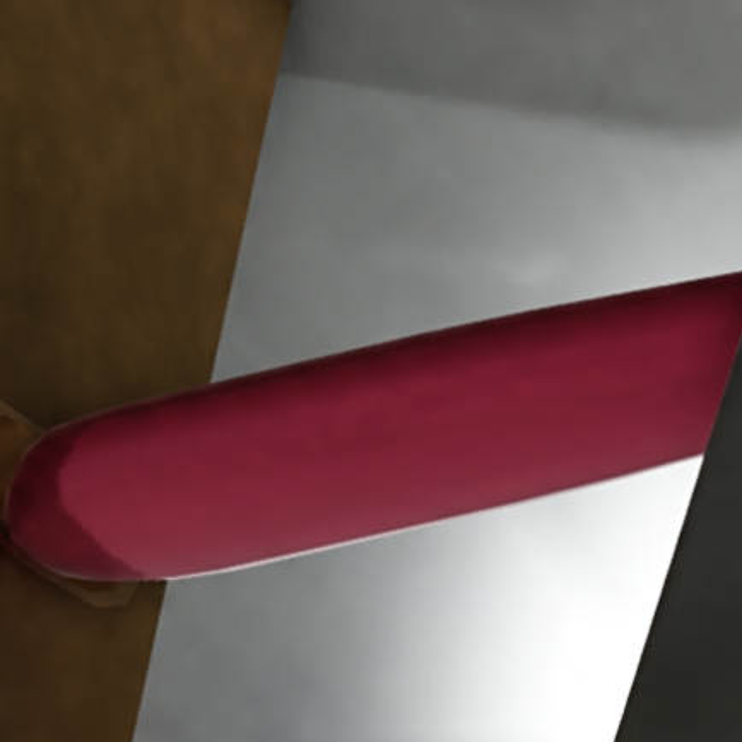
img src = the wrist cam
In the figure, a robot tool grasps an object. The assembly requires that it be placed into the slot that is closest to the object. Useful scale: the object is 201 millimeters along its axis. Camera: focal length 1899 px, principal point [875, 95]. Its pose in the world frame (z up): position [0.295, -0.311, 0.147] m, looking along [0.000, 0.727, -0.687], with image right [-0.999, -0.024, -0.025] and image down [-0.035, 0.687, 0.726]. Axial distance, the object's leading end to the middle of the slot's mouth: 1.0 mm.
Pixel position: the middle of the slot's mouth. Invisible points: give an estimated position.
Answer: [48, 504]
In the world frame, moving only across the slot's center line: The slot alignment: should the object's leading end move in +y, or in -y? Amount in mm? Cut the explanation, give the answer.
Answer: 2.3 mm +y
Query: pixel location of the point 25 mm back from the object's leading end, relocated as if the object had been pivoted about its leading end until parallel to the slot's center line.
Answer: [304, 481]
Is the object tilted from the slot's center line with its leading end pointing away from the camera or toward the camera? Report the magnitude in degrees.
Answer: 3 degrees toward
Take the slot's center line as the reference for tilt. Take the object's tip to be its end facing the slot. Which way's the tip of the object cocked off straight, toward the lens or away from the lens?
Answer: Toward
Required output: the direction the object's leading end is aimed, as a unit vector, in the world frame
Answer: [0.94, 0.32, 0.07]
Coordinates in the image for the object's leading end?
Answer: [25, 526]
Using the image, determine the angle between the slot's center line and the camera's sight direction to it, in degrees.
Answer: 51
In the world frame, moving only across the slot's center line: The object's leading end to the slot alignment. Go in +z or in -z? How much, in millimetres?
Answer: 3.6 mm -z
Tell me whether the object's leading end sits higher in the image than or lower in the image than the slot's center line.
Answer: Lower
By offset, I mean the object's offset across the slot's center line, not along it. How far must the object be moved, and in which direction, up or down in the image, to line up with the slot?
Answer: 1.4 mm up
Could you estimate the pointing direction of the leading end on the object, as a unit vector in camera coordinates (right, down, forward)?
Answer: [-0.95, 0.24, 0.19]
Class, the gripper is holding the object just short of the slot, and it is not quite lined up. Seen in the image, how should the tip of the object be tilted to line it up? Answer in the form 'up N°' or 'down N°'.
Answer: up 3°
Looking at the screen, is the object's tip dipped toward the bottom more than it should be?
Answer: Yes
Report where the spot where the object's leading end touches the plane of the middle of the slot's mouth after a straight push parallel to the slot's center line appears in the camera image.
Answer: [14, 528]
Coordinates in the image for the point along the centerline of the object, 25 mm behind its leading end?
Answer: [309, 461]
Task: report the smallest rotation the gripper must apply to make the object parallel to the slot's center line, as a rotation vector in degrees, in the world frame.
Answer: [-1, 4, 0]
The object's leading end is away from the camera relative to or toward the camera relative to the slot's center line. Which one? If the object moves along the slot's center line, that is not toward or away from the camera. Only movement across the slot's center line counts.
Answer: Toward
